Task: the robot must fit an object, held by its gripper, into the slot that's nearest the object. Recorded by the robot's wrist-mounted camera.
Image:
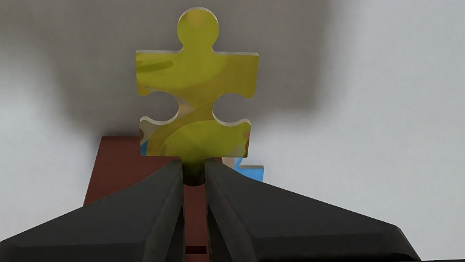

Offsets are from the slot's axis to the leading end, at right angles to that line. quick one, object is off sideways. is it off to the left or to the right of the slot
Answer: to the right
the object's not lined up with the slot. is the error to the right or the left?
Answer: to the right
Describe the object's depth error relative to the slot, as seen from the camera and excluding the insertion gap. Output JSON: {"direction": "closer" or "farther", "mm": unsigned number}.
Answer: {"direction": "farther", "mm": 6.9}
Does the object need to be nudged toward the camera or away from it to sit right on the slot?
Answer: Toward it
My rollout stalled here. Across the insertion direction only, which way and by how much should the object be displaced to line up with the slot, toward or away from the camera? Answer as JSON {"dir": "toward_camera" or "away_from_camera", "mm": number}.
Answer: {"dir": "toward_camera", "mm": 6.9}
